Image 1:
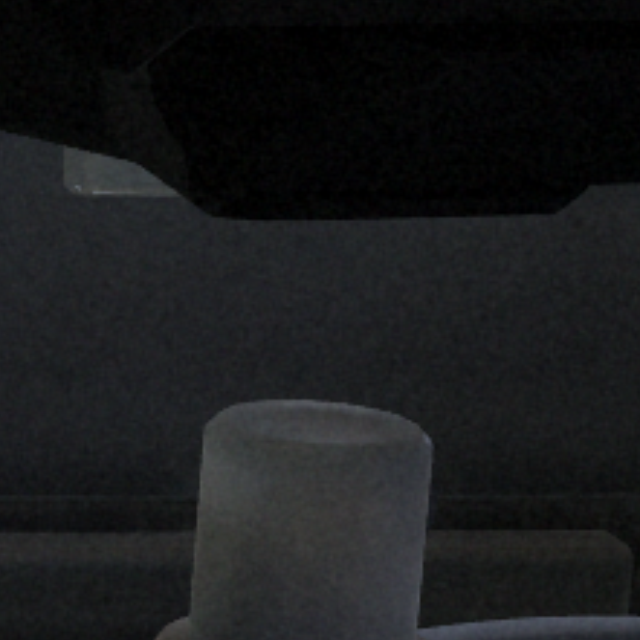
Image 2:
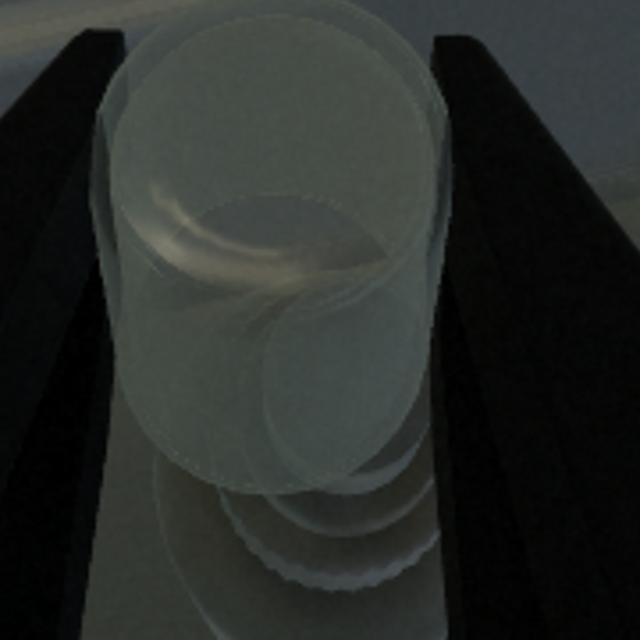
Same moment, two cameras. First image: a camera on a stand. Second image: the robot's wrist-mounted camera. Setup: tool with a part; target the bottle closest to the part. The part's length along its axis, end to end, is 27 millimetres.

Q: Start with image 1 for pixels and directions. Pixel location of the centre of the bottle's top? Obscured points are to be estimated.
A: (319, 423)
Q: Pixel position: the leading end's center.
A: (247, 193)
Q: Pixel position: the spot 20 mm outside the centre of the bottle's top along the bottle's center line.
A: (347, 91)
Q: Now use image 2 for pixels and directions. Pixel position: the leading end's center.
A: (272, 330)
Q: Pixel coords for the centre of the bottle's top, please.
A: (351, 371)
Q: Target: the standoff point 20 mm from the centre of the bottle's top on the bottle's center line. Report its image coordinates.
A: (360, 314)
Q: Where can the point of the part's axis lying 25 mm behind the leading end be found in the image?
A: (272, 152)
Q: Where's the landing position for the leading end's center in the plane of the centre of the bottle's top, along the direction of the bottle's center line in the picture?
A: (273, 368)
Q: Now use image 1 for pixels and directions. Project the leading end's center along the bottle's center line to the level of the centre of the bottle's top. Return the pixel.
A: (229, 425)
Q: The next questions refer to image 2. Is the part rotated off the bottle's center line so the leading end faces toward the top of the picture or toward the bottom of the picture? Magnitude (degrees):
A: down, 11 deg
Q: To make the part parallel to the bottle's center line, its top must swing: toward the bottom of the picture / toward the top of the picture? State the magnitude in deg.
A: down, 11 deg
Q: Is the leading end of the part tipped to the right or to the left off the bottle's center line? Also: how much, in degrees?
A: 0 deg
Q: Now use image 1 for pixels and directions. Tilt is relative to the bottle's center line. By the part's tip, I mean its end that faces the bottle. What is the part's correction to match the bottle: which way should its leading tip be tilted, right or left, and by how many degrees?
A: Left, 5 degrees
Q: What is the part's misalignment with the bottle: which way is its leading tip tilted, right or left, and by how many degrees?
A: Right, 5 degrees
